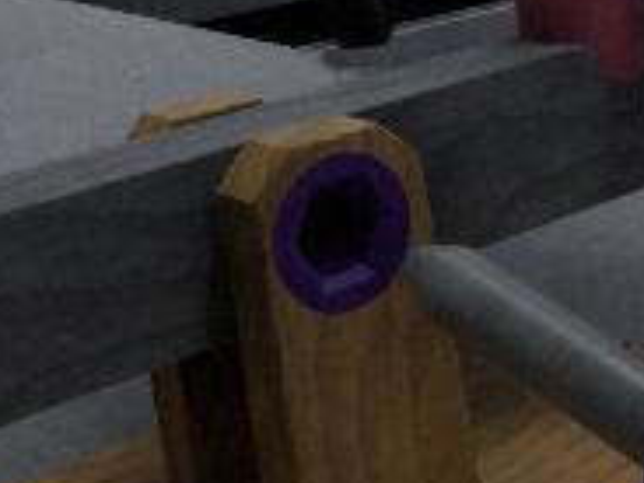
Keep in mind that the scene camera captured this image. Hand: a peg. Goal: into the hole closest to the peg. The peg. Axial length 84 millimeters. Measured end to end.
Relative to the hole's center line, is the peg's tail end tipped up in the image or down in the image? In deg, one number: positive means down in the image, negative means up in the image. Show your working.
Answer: Leading end at [417, 263]
20 mm back along its center line: [560, 357]
If it were straight, that would be at [550, 306]
The difference has a component of 46.4 px down in the image
At about 11.34 px/mm, that's 46.4 / 11.34 = 4.1 mm
Its tail end leans asin(4.1 / 20) = 12° that way, so its leading end points up in the image
Answer: 12
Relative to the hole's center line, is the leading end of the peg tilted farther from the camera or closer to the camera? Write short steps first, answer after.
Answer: Leading end at [417, 263]
20 mm back along its center line: [560, 357]
If it were straight, that would be at [550, 306]
The difference has a component of 31.5 px farther from the camera
At about 8.16 px/mm, that's 31.5 / 8.16 = 3.9 mm
Its tail end leans asin(3.9 / 20) = 11° that way, so its leading end points closer to the camera
Answer: closer
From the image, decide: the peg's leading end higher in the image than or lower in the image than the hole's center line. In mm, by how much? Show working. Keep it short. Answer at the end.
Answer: Leading end at [417, 263], hole at [343, 233]
Gap along the axis ≈ 13.4 mm
Pushed straight in, it lands at [342, 238]
Its miss has a component of 5.5 px down in the image
Scale that way ≈ 9.7 px/mm
Offset = 5.5 / 9.7 = 0.6 mm
Answer: lower, 0.6 mm
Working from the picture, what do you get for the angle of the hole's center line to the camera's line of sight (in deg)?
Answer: 35 degrees
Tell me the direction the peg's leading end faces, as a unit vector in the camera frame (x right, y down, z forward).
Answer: [-0.69, -0.35, 0.63]
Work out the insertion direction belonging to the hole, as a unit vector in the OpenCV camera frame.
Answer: [-0.65, -0.09, 0.76]
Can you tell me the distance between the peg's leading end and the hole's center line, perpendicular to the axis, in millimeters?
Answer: 0.6 mm
